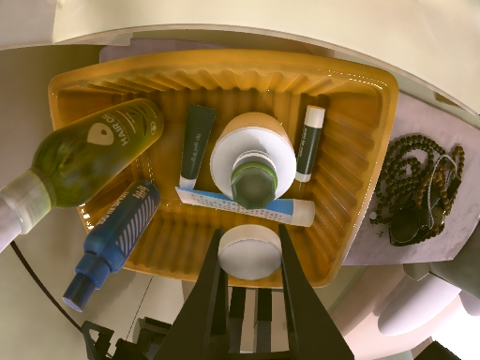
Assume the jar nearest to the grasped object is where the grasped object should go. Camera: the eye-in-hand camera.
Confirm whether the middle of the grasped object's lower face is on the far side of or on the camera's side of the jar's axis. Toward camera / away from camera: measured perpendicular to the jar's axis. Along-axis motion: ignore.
Far side
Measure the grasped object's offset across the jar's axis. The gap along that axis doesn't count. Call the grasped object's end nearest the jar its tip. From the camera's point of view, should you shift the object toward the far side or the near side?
The near side
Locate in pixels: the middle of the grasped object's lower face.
(250, 247)
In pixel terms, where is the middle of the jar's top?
(253, 192)
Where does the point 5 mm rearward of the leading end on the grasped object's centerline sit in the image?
(250, 254)
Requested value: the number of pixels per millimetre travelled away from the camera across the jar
1.5
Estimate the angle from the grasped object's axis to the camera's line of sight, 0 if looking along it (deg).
43°
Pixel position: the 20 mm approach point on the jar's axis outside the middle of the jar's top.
(252, 212)
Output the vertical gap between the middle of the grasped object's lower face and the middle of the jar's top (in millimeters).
28.2 mm
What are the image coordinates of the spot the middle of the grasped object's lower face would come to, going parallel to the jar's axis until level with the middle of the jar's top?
(252, 215)
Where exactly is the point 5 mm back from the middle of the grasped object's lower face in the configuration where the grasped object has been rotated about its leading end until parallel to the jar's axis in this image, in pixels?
(249, 254)
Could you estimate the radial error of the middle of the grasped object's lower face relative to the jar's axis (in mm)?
16.5 mm
